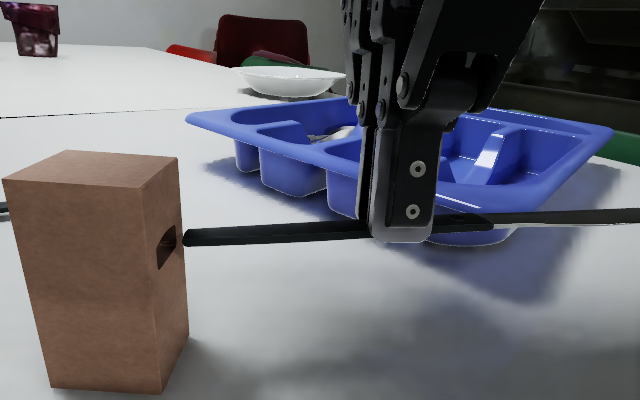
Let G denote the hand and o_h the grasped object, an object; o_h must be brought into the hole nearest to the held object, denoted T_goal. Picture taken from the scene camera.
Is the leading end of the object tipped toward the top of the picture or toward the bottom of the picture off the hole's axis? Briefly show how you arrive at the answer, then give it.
Leading end at (183, 237)
50 mm back along its center line: (326, 229)
If it were straight, that would be at (328, 247)
The difference has a component of 18.2 px toward the top of the picture
At about 2.84 px/mm, that's 18.2 / 2.84 = 6.4 mm
Its rear end leans asin(6.4 / 50) = 7° that way, so its leading end points toward the bottom of the picture
Answer: down
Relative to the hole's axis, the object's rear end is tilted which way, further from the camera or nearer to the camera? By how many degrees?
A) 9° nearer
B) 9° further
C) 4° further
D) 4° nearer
B
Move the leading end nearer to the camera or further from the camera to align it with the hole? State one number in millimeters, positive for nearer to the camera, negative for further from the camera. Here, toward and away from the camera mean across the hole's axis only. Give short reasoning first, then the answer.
Leading end at (183, 237), hole at (166, 245)
Gap along the axis ≈ 3.1 mm
Pushed straight in, it lands at (174, 236)
Its miss has a component of 6.2 px further from the camera
Scale that way ≈ 1.03 px/mm
Offset = 6.2 / 1.03 = 6.0 mm
Answer: 6.0
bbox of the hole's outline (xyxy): [156, 225, 176, 269]
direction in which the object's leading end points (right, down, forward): [-0.98, 0.04, -0.17]
